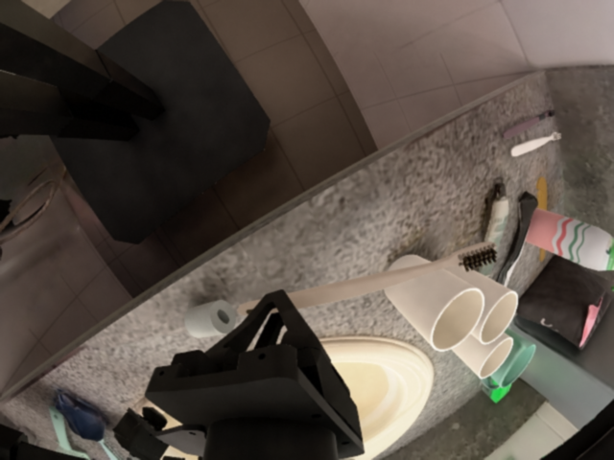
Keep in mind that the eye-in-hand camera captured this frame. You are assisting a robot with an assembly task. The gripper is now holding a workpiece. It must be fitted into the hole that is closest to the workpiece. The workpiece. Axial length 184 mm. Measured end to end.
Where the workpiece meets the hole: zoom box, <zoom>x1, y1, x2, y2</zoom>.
<zoom>180, 280, 280, 380</zoom>
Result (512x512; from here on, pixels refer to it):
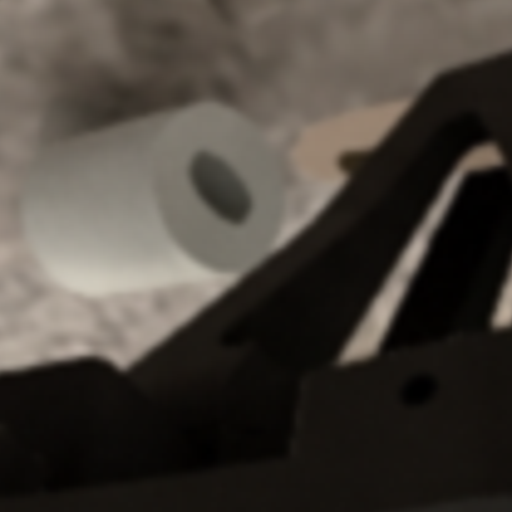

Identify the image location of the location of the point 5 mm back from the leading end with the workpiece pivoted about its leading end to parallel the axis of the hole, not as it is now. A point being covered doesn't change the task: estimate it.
(324, 152)

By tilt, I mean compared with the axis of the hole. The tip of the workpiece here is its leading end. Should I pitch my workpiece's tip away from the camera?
Yes.

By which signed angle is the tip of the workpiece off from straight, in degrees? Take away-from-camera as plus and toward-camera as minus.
-10°

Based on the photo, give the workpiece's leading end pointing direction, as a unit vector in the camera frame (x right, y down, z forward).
[-0.92, 0.28, 0.28]

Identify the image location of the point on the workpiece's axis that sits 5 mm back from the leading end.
(328, 153)

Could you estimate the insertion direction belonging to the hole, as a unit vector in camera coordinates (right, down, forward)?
[-0.84, 0.35, 0.42]

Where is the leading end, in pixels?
(300, 158)

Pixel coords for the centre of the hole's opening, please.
(221, 187)

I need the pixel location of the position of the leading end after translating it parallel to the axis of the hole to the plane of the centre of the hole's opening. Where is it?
(216, 178)

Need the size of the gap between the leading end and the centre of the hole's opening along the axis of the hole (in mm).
19.1
